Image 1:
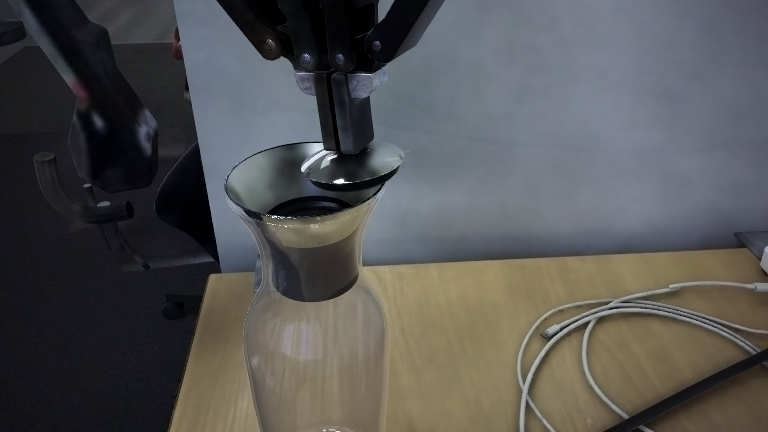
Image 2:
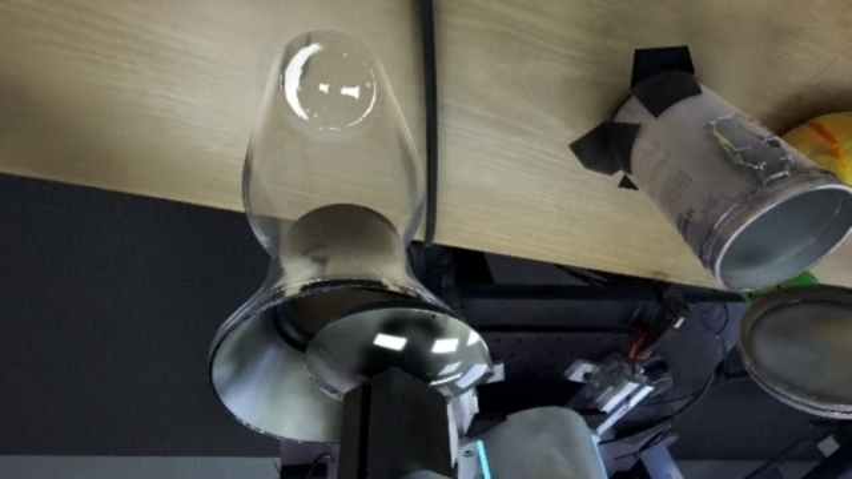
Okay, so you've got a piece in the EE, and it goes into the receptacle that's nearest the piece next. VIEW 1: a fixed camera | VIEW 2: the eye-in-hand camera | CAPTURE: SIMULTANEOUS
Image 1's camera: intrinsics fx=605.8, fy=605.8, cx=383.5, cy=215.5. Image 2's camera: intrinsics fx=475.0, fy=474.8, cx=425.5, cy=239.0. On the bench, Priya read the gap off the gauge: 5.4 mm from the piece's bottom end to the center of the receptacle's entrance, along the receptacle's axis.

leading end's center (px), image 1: [354, 174]
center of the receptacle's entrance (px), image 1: [305, 176]
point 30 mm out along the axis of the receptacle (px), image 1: [301, 121]
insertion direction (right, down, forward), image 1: [0.00, 0.84, 0.54]
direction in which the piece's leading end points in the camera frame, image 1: [0.12, 0.88, 0.46]
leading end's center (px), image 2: [397, 344]
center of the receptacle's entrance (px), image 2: [345, 377]
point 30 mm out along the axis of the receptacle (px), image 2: [348, 471]
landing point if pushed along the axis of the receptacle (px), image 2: [395, 330]
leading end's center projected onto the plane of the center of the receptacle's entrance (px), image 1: [354, 183]

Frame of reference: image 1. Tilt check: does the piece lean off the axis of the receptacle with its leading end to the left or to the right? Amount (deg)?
6 degrees right

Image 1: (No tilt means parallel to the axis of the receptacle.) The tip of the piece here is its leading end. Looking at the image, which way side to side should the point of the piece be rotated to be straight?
Left

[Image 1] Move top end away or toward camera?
toward

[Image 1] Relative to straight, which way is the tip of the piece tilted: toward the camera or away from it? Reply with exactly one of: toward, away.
toward

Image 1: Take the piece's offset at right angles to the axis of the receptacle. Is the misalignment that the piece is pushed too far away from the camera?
No

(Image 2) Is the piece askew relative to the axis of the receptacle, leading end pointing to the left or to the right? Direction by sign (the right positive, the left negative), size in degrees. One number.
7

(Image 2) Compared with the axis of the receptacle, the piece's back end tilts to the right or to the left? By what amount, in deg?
7 degrees left
